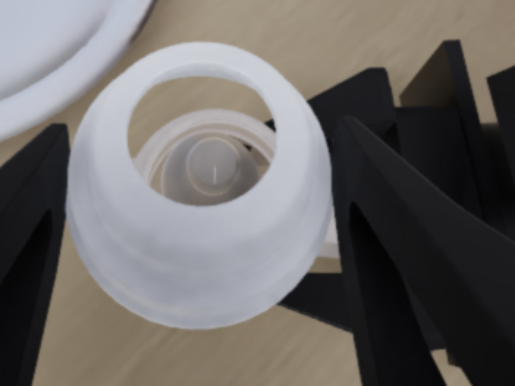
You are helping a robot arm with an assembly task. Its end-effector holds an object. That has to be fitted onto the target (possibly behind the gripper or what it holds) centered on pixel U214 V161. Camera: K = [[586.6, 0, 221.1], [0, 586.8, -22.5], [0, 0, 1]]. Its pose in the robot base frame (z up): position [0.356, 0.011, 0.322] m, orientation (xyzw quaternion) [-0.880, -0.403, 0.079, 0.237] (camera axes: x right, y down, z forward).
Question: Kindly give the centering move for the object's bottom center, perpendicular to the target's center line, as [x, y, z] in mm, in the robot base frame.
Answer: [-2.1, 6.2, 0.0]
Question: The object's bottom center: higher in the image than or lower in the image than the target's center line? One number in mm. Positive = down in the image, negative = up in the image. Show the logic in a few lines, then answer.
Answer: Bottom at (200, 179), target at (214, 161)
Gap along the axis ≈ 10.4 mm
Pushed straight on, it lands at (199, 188)
Its miss has a component of 27.4 px down in the image
Scale that way ≈ 4.82 px/mm
Offset = 27.4 / 4.82 = 5.7 mm
=> 5.7
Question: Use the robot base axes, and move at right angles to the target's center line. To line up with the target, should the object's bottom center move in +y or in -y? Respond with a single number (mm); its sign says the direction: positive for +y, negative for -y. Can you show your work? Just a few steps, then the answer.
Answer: Move right ≈ 3.3 mm, along [0.66, 0.75, 0.00]
Move down in the image ≈ -5.7 mm, along [0.75, -0.66, 0.00]
y: 3.3 × 0.75 + -5.7 × -0.66 = 6.2 mm
=> 6.2
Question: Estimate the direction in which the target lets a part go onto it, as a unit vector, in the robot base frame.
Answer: [0.00, 0.00, -1.00]
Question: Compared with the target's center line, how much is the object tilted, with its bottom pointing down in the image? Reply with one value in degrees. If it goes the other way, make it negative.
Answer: 10
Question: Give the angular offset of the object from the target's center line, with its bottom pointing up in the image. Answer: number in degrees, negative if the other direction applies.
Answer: -10
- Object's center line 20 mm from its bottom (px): (202, 138)
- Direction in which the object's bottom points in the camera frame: [-0.05, 0.62, 0.78]
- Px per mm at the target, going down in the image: 4.7
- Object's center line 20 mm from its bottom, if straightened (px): (202, 157)
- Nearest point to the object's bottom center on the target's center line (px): (216, 150)
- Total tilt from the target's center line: 10 degrees
